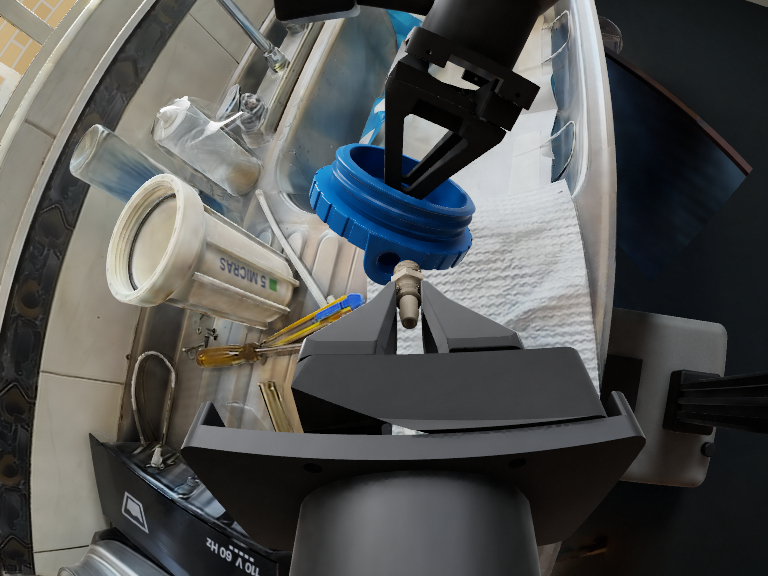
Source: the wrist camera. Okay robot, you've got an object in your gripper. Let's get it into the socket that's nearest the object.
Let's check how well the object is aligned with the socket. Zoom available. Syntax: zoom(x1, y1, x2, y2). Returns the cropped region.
zoom(330, 210, 510, 390)
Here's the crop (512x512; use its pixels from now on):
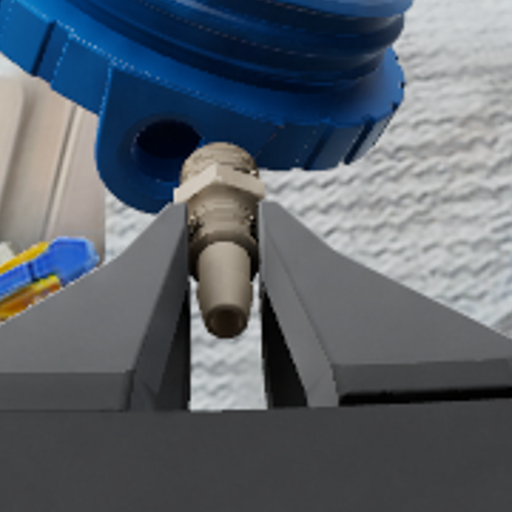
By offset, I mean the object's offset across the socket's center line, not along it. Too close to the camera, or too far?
Too close.
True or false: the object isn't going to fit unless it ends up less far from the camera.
False
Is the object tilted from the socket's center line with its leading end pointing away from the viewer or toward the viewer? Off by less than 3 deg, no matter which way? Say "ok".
away
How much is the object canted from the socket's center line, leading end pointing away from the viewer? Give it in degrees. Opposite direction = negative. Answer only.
8
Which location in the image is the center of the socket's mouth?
(169, 157)
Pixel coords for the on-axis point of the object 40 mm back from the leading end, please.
(225, 304)
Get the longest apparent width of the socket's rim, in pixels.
92 px
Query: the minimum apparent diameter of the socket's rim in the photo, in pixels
78 px
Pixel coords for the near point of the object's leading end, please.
(218, 141)
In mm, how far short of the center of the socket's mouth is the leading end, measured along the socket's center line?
17.8 mm
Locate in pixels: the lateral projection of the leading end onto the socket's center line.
(170, 212)
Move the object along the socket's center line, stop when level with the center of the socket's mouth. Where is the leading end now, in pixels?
(215, 123)
